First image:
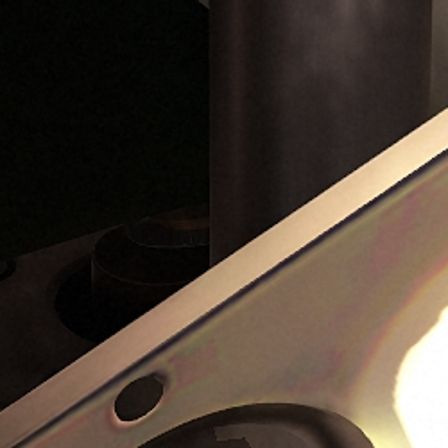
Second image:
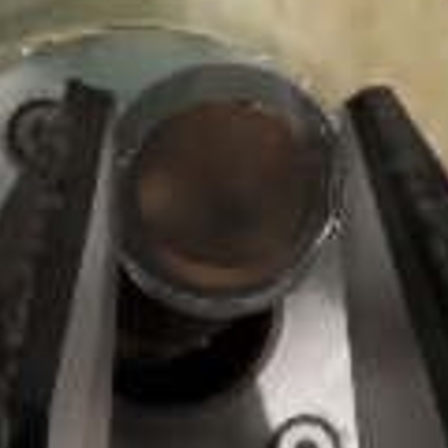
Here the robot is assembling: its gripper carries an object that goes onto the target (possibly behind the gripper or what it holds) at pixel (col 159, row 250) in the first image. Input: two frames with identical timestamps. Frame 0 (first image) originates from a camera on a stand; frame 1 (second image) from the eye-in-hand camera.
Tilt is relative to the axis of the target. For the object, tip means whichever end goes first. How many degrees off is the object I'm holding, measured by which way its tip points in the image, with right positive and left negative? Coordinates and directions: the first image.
10.9°

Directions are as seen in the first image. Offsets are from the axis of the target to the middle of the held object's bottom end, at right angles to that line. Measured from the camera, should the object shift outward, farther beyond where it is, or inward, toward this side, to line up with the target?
Outward

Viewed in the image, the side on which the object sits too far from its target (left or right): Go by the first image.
Right

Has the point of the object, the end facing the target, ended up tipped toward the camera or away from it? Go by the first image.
Toward the camera

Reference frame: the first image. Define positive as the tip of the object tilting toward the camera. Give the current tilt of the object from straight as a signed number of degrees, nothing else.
12.9

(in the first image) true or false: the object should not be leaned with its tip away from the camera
false
